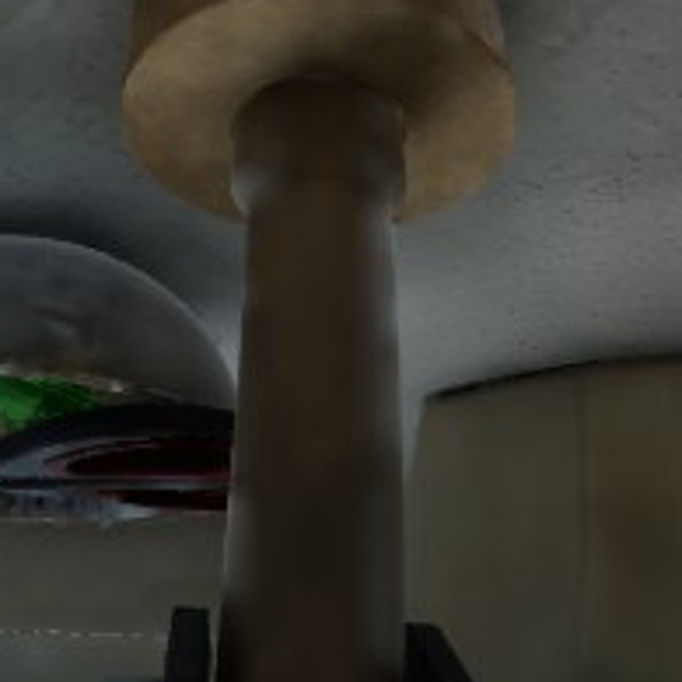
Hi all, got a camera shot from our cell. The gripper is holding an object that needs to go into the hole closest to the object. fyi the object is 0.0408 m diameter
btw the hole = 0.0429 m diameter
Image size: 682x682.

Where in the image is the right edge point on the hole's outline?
(407, 131)
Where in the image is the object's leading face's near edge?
(315, 74)
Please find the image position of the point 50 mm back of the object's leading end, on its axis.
(319, 308)
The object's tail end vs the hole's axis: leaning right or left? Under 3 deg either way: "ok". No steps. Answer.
ok
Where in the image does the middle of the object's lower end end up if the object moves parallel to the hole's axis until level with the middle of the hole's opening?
(318, 124)
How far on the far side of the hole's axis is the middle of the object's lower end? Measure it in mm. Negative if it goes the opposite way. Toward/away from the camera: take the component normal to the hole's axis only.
-3
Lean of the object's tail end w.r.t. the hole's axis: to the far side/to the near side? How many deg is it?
near side, 1 deg
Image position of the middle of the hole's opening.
(319, 131)
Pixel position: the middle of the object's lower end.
(318, 130)
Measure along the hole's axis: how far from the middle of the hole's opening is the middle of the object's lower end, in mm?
2 mm
